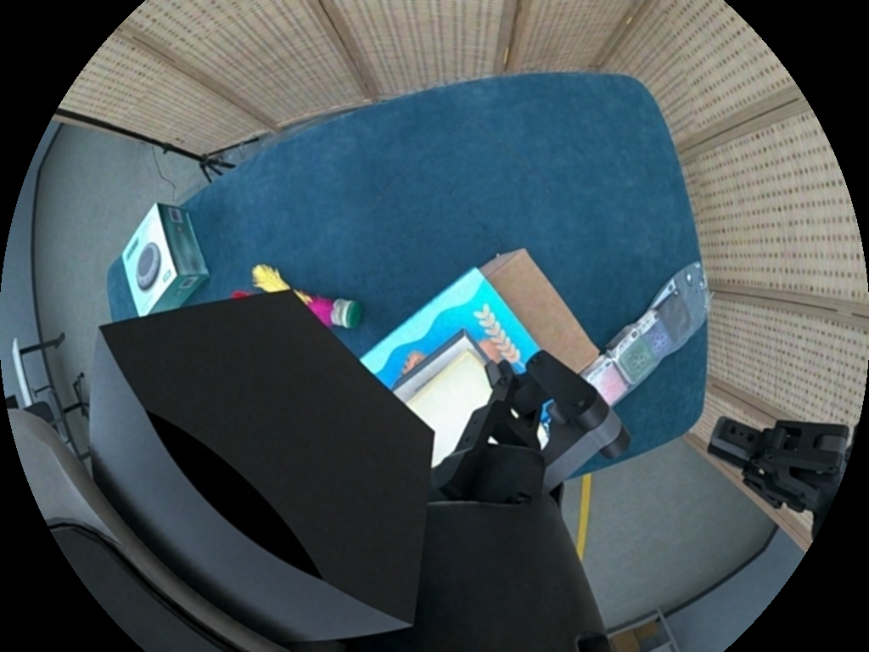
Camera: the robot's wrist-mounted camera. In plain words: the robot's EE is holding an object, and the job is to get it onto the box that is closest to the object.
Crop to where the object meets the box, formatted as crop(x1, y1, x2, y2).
crop(320, 310, 610, 600)
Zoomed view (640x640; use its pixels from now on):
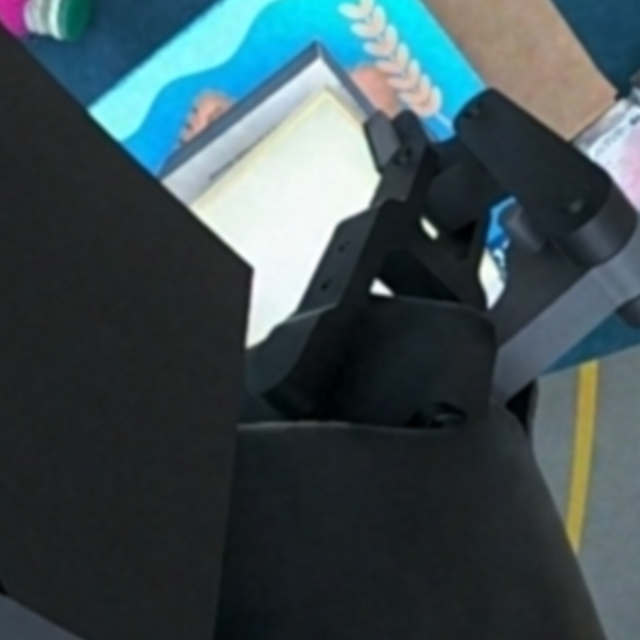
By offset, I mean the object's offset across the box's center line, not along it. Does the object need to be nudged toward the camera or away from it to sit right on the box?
Away from it
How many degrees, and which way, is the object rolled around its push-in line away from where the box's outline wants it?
5° counterclockwise.
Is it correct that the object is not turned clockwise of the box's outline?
Yes
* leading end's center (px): (324, 244)
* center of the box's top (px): (344, 256)
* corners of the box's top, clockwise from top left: (145, 191), (320, 54), (522, 304), (360, 408)
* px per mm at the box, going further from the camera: 2.8
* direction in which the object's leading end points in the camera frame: [0.05, -0.18, 0.98]
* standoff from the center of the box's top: 2 mm
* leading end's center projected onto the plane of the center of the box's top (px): (324, 241)
